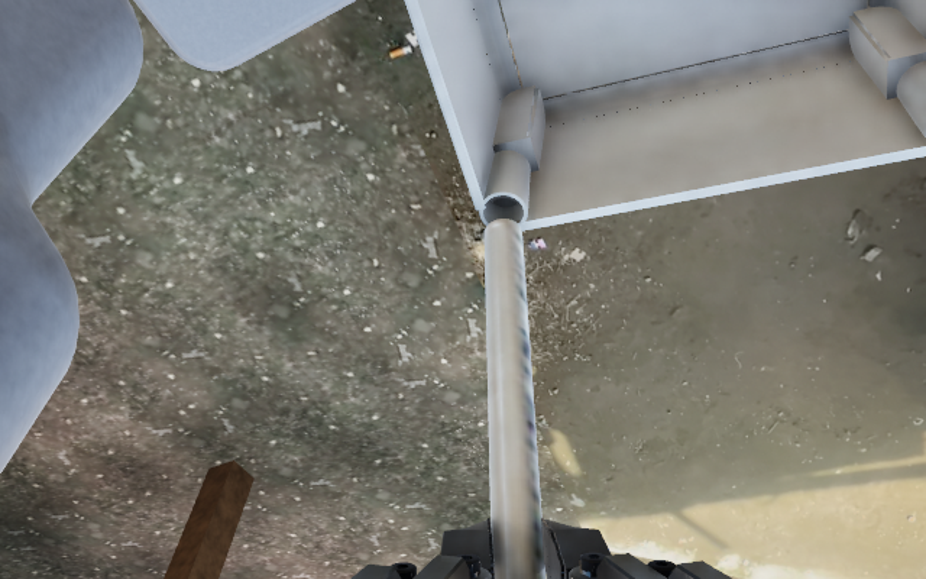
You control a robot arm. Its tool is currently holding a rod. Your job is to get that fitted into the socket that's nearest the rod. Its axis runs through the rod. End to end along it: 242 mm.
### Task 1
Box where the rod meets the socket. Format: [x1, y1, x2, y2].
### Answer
[420, 120, 630, 330]
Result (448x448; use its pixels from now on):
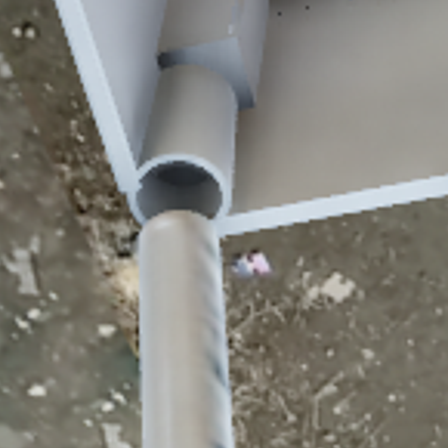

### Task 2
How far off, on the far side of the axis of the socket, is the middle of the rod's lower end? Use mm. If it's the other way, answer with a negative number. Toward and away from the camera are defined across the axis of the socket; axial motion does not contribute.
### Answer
6.6

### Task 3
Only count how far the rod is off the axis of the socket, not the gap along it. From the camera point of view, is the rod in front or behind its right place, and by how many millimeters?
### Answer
Behind, 6.6 mm

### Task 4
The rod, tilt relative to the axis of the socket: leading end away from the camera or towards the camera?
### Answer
Towards

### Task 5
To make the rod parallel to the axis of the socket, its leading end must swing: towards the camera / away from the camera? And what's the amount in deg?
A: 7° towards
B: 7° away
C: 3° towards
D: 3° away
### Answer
B

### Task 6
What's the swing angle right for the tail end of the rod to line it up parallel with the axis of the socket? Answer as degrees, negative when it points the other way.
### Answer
-6
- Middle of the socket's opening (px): (179, 197)
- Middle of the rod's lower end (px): (178, 239)
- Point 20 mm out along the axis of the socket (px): (172, 265)
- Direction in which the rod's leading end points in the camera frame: [0.00, -0.74, 0.68]
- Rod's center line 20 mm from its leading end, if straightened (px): (171, 309)
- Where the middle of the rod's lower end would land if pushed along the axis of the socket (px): (179, 228)
